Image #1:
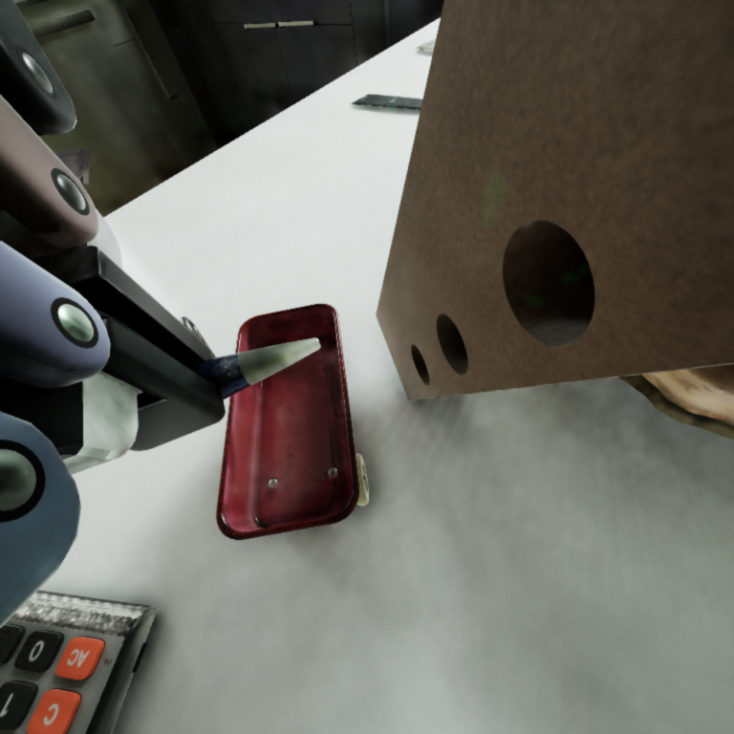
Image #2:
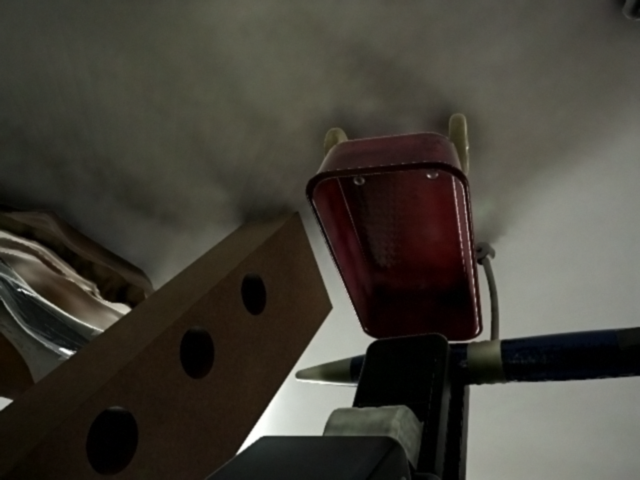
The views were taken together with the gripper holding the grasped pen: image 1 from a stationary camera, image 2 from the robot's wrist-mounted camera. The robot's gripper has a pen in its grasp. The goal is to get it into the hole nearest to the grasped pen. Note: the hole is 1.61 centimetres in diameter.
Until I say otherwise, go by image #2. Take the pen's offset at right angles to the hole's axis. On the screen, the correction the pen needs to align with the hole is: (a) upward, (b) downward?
(a) upward
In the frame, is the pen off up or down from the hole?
down
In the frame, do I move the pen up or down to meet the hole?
up
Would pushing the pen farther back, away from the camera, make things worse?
Yes
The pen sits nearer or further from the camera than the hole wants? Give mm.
Further, 7.7 mm.
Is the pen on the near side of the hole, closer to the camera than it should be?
No
